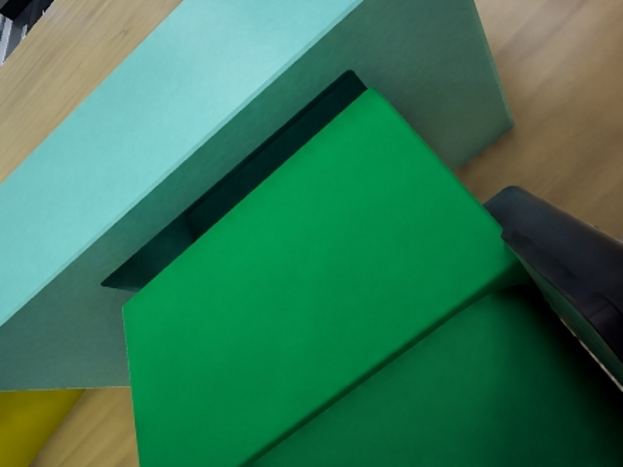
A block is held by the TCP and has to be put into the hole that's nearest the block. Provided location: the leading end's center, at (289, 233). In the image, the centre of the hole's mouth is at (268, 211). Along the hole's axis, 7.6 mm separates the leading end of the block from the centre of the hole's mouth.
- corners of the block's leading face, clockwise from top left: (119, 307), (372, 83), (438, 168), (233, 335)
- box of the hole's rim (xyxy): [97, 67, 415, 305]
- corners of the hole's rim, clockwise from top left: (97, 285), (350, 67), (415, 147), (214, 305)
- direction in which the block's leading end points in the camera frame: [-0.40, -0.66, 0.64]
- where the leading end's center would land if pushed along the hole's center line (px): (276, 206)
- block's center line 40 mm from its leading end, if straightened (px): (384, 431)
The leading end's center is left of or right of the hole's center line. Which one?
right
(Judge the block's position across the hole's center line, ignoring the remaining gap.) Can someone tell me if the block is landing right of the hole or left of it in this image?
It's landing right of it.
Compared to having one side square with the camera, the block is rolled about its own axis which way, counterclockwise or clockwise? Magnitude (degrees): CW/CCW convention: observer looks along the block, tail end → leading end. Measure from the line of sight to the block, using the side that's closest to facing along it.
counterclockwise, 24°
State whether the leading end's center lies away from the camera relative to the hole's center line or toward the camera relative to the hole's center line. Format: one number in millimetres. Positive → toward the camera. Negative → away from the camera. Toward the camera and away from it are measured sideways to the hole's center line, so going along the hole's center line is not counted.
0.4
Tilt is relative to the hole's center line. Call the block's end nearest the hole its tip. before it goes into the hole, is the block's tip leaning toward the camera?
no
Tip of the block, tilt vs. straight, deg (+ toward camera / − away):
-7°
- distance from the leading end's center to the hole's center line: 2.2 mm
